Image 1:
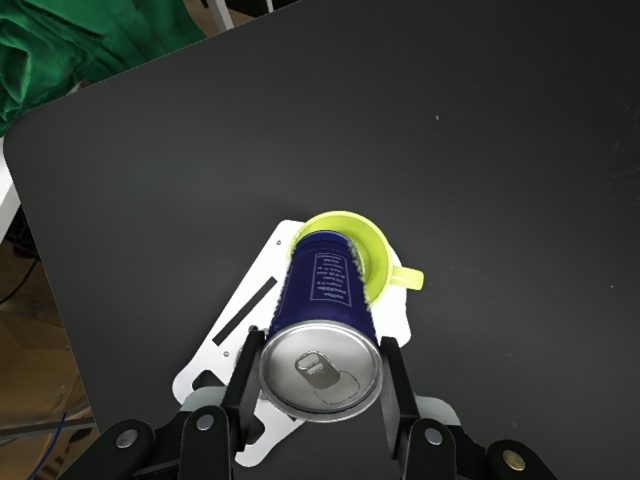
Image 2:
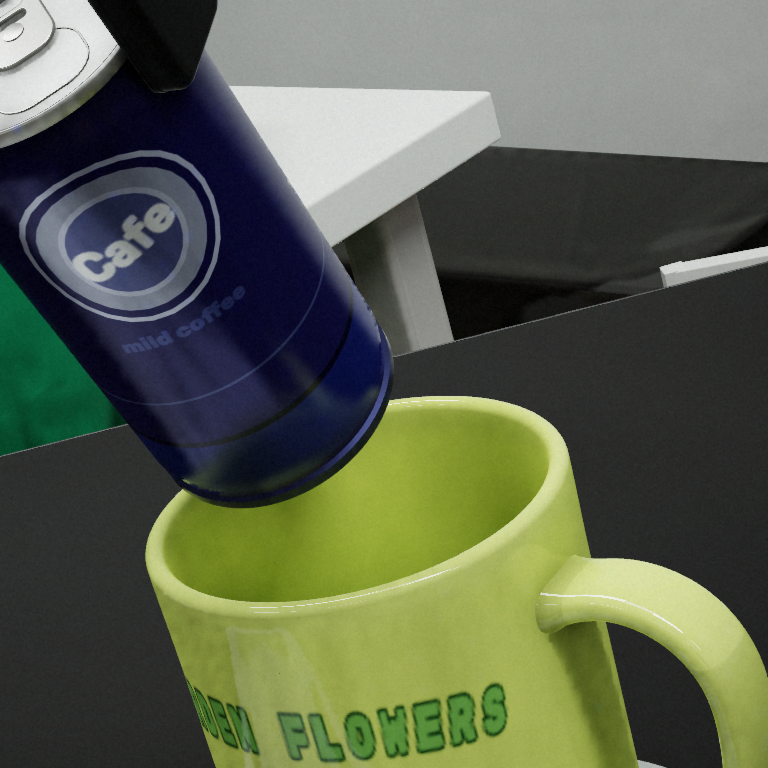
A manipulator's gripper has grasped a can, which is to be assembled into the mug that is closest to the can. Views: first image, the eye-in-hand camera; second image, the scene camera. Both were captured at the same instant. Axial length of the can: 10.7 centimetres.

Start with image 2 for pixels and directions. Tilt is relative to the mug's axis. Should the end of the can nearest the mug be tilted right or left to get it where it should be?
left
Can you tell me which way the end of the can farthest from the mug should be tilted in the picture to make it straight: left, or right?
Right
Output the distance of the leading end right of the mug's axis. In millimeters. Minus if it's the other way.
-9.5
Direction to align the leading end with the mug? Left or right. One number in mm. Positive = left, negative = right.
-9.5
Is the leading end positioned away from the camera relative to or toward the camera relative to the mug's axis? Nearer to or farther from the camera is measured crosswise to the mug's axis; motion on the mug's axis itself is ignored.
Away
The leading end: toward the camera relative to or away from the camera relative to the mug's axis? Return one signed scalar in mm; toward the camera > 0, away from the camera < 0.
-5.5
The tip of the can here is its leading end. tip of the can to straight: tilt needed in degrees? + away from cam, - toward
-24°
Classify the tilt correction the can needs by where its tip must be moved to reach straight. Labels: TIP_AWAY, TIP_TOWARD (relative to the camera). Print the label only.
TIP_TOWARD
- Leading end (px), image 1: [325, 262]
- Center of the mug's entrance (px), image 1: [339, 263]
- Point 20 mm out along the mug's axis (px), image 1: [340, 262]
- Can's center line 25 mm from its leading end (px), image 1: [324, 278]
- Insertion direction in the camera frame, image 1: [0.02, 0.11, 0.99]
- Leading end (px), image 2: [276, 401]
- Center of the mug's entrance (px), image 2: [353, 494]
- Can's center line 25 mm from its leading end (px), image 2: [221, 325]
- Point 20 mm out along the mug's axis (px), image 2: [328, 403]
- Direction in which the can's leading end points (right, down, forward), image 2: [0.38, 0.58, 0.72]
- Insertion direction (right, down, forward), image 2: [0.24, 0.89, 0.39]
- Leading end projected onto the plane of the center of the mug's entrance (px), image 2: [303, 496]
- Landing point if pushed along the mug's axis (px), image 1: [325, 263]
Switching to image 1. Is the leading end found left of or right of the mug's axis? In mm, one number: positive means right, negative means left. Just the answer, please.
-11.0
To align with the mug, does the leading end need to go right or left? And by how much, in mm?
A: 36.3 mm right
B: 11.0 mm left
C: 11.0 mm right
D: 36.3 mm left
C
